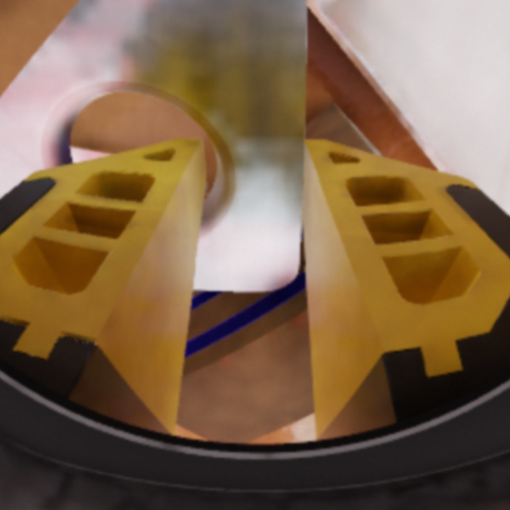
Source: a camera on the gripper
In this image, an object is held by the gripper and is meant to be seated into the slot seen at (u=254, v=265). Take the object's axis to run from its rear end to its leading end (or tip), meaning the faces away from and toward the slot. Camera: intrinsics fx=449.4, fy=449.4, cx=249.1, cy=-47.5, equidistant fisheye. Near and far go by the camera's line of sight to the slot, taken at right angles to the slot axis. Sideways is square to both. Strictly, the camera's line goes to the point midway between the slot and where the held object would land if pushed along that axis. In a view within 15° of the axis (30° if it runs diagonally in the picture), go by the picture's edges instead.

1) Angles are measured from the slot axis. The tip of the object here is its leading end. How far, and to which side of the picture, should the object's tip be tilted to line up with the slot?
5.7° to the left

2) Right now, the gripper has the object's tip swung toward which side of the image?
Right

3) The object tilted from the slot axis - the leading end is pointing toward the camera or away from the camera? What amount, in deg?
1.2 deg away

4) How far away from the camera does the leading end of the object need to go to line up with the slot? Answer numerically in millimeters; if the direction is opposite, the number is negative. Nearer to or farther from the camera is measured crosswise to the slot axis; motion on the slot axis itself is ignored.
+24.8

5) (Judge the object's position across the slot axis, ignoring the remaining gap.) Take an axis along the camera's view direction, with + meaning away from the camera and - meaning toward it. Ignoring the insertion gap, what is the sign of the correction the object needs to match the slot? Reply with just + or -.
+

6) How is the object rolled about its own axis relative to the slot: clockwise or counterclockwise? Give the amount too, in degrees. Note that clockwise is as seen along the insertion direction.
7.8 deg clockwise

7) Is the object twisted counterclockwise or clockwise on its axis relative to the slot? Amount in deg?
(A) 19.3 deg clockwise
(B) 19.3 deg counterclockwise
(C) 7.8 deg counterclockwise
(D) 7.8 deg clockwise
D
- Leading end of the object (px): (287, 282)
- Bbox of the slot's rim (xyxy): [186, 206, 329, 313]
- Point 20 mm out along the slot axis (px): (207, 224)
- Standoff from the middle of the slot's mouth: 2.6 mm
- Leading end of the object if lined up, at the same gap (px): (248, 260)
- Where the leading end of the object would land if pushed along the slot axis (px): (293, 287)
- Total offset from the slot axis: 24.9 mm
